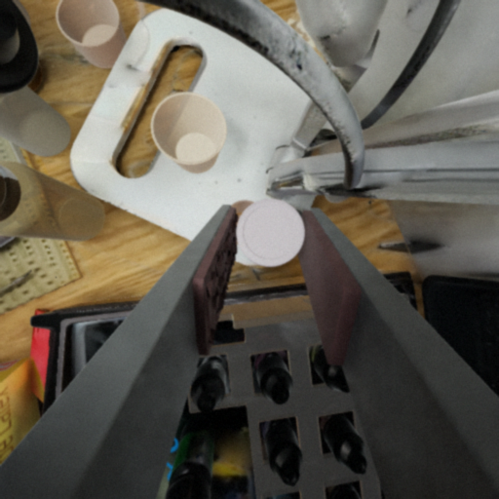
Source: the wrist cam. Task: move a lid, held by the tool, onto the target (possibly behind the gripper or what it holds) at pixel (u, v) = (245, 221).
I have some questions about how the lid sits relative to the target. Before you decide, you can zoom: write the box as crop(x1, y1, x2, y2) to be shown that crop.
crop(170, 180, 330, 340)
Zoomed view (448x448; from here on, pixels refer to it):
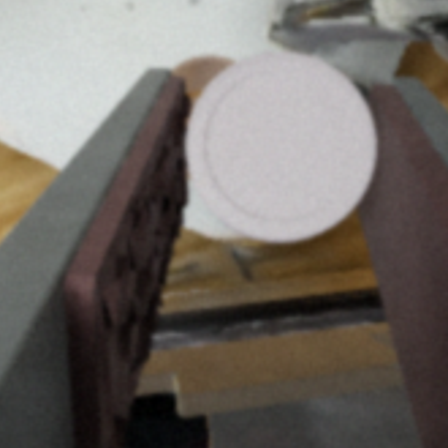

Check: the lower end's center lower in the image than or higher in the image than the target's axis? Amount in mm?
Lower, 10 mm

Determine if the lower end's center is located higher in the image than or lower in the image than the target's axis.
Lower

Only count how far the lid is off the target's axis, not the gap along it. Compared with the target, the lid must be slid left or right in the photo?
Left

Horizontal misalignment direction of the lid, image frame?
right

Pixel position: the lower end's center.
(278, 151)

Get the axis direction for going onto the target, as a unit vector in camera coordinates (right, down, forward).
[-0.09, 0.03, 1.00]

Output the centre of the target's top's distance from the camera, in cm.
12.1 cm

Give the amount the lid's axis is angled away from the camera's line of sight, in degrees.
9.5 degrees

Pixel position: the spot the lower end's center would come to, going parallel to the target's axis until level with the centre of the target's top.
(247, 168)
